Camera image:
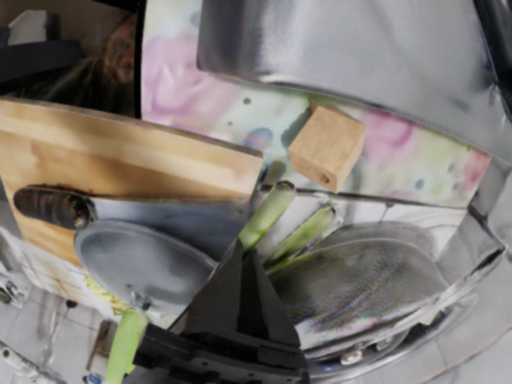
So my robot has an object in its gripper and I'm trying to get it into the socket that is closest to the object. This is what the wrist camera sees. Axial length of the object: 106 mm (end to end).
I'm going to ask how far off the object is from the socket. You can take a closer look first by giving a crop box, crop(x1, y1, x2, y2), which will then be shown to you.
crop(210, 90, 350, 230)
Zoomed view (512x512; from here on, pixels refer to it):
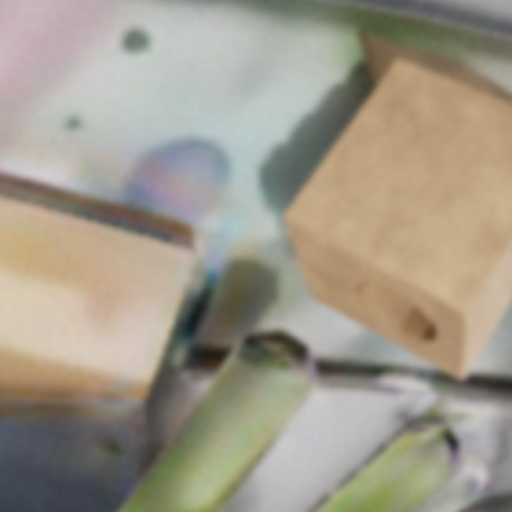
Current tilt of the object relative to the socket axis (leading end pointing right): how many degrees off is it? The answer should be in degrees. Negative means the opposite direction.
1
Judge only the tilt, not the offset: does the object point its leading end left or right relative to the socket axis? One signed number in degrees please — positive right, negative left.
1
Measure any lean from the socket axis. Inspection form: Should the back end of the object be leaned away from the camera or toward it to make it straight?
The back end should be leaned 15° toward the camera.
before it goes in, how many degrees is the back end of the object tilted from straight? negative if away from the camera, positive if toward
-15°
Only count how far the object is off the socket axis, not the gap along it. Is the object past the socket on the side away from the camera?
Yes
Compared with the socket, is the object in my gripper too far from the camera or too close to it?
It's too far from the camera.
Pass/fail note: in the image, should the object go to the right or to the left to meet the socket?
To the right
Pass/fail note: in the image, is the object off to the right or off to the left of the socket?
Off to the left
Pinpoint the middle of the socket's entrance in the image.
(396, 312)
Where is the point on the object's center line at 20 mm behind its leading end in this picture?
(231, 429)
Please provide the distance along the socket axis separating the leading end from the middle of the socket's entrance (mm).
11.8
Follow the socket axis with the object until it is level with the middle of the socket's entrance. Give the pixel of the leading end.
(332, 286)
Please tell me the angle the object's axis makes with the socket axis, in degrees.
15
